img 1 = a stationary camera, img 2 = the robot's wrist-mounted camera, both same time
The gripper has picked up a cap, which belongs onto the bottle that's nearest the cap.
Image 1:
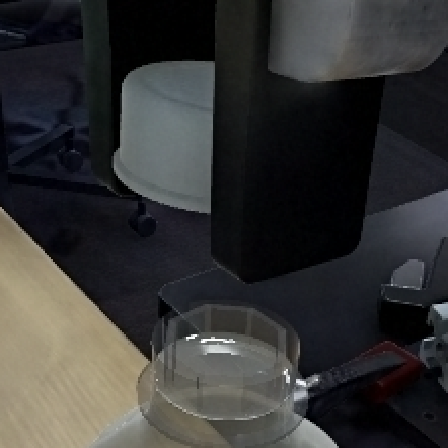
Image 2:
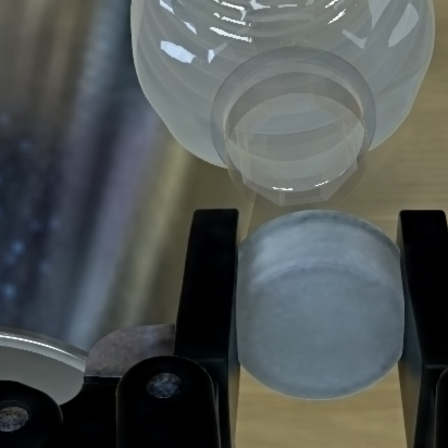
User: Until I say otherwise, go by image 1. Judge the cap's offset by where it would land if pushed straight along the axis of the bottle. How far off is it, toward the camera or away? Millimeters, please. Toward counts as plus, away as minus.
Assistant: +3 mm
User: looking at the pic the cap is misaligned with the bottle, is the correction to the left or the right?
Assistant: to the right
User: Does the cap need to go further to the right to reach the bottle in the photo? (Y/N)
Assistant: Y
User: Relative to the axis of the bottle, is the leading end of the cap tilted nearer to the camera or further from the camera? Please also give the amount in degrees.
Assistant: 5 degrees nearer
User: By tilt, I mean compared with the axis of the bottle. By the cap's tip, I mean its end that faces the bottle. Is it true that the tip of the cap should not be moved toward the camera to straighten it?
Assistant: Yes
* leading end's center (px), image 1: (216, 174)
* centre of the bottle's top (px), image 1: (226, 338)
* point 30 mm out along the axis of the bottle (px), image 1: (237, 172)
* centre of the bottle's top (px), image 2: (297, 156)
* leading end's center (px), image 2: (316, 287)
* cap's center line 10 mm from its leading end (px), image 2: (318, 326)
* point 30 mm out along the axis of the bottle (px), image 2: (311, 262)
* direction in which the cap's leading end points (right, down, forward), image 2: [0.04, -0.55, 0.84]
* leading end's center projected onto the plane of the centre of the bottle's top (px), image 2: (302, 177)
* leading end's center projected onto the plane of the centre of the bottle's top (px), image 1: (208, 349)
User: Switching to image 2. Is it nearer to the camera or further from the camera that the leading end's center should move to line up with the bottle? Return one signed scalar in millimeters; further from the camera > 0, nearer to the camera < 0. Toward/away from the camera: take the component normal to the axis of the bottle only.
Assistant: -4
